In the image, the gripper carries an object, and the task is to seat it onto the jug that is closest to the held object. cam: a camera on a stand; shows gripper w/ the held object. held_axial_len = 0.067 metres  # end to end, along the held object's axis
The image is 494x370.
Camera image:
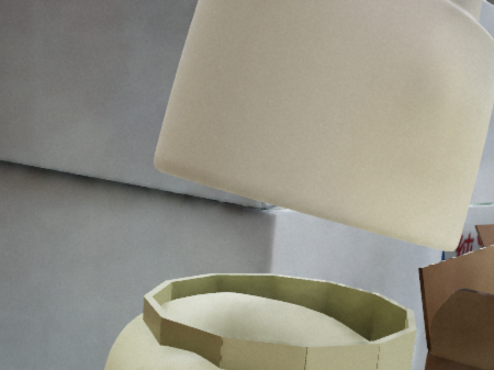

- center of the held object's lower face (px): (308, 212)
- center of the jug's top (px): (285, 304)
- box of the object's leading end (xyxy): [152, 169, 455, 254]
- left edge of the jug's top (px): (147, 290)
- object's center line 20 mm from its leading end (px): (335, 107)
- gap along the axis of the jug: 18 mm
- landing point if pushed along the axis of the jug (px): (299, 302)
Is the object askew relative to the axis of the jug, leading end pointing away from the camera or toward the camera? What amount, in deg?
7 deg toward
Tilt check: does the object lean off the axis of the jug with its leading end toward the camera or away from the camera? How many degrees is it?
7 deg toward
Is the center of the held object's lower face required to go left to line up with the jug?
yes
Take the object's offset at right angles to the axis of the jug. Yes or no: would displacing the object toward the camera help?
Yes
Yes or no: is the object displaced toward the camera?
No
